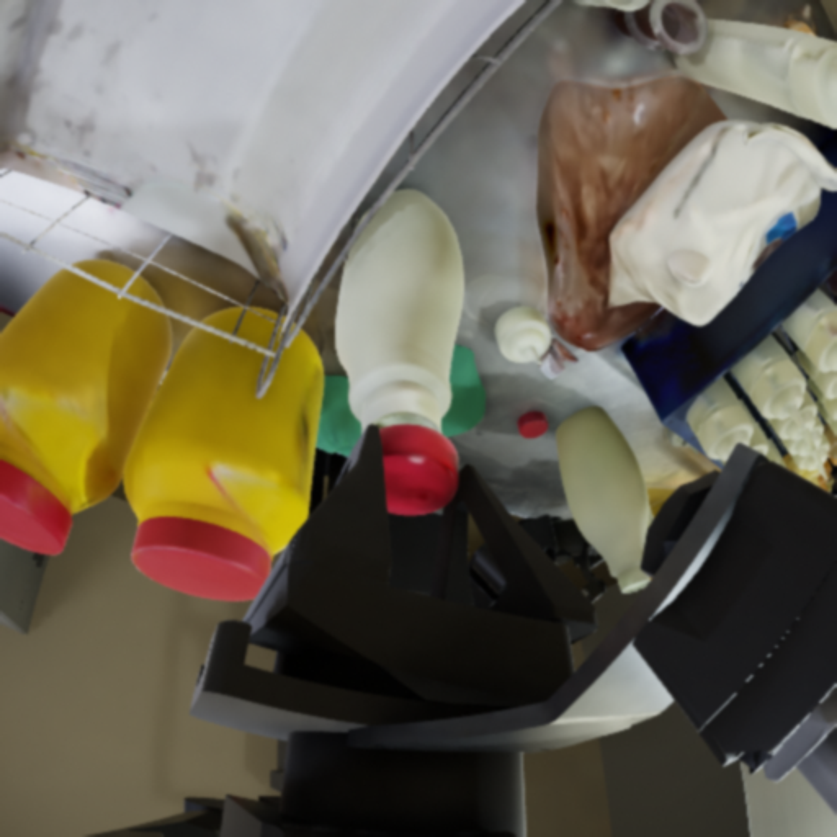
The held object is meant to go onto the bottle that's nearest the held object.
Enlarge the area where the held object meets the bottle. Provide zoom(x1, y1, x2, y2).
zoom(310, 350, 480, 520)
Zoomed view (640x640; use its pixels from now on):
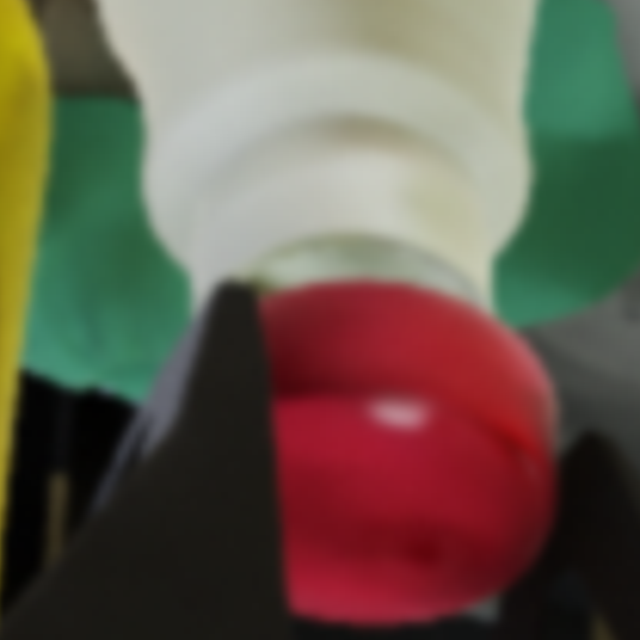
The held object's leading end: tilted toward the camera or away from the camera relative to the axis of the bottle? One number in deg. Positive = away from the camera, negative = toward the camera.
5.6
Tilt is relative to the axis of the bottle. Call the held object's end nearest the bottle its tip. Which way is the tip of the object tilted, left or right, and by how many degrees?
Right, 5.5 degrees
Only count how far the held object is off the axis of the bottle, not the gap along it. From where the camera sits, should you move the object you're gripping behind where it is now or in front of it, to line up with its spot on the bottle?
Behind
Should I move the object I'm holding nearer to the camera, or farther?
I should move it farther.
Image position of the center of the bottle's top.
(344, 338)
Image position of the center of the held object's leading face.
(368, 414)
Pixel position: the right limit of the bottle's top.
(494, 330)
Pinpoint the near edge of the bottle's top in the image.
(338, 235)
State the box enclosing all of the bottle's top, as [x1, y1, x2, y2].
[193, 235, 493, 427]
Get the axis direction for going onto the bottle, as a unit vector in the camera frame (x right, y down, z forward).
[-0.06, -0.74, 0.67]
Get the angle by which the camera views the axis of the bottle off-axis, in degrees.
50.6 degrees
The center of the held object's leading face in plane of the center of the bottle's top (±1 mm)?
No
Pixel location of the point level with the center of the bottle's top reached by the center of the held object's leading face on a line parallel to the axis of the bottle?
(362, 312)
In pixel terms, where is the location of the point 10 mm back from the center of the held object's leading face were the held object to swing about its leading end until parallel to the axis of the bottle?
(373, 495)
